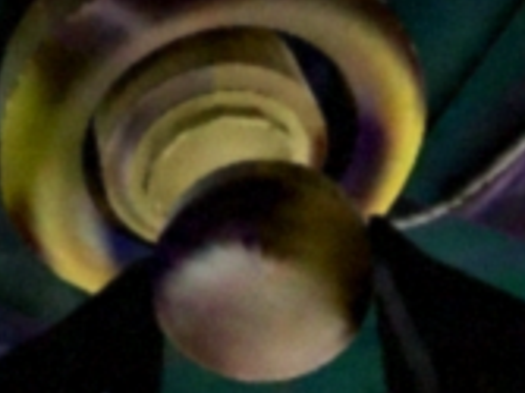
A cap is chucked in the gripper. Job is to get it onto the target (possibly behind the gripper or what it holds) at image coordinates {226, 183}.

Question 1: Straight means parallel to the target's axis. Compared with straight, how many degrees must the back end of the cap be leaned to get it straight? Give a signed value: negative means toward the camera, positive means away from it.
+18°

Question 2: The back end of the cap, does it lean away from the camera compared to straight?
No

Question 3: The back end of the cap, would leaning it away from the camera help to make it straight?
Yes

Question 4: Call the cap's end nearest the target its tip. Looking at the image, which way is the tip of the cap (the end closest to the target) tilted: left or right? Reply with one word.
right

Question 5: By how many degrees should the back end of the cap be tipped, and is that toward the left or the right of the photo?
10°, toward the right.

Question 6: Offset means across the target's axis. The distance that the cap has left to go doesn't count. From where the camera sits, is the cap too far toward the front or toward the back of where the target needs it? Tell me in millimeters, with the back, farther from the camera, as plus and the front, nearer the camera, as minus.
-6.6 mm

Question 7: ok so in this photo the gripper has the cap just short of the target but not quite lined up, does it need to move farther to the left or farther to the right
farther to the left
